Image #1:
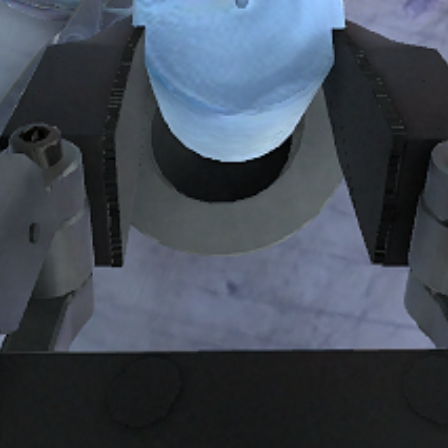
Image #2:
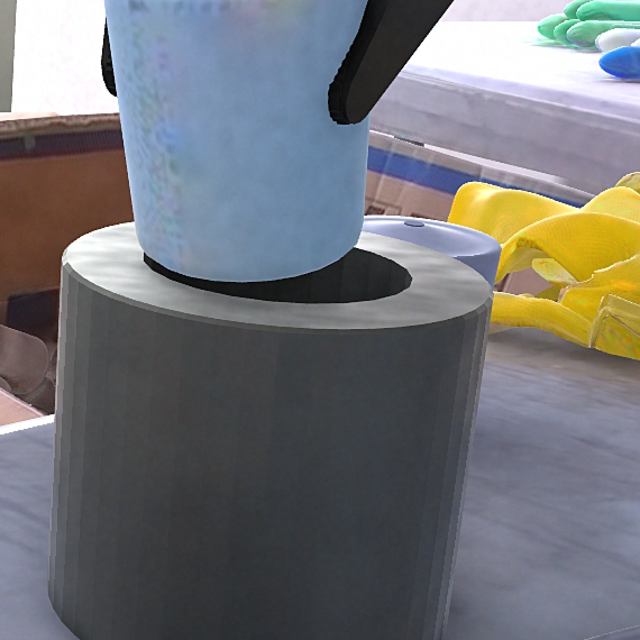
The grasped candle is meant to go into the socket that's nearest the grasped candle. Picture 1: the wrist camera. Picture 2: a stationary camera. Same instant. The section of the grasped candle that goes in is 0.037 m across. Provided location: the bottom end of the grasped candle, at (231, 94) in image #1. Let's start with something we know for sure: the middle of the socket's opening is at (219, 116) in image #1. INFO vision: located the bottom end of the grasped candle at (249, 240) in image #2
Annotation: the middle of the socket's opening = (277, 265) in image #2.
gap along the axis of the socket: 4.1 mm
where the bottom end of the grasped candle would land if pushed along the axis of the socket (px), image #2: (247, 267)
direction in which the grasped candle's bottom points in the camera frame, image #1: [-0.03, 0.39, 0.92]
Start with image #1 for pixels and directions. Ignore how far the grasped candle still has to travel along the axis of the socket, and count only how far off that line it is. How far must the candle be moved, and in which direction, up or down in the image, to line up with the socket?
4.4 mm down
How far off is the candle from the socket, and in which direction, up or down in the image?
4.4 mm up
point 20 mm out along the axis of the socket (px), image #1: (217, 102)
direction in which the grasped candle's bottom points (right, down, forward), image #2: [0.05, 0.90, 0.43]
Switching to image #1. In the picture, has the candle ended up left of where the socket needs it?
No
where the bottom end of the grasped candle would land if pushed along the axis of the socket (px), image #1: (231, 98)
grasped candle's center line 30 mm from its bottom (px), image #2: (242, 42)
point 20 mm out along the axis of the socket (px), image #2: (289, 134)
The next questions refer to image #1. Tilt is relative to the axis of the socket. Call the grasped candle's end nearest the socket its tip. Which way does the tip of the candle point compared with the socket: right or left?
Left
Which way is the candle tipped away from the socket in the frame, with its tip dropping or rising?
dropping
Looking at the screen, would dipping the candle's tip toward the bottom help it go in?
No
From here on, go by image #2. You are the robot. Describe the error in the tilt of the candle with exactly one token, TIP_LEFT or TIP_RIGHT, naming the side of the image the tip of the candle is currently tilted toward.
TIP_RIGHT
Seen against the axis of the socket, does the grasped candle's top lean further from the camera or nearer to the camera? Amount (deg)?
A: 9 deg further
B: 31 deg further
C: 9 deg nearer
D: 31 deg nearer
C
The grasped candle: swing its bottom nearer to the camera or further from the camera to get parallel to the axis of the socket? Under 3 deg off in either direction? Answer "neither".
nearer
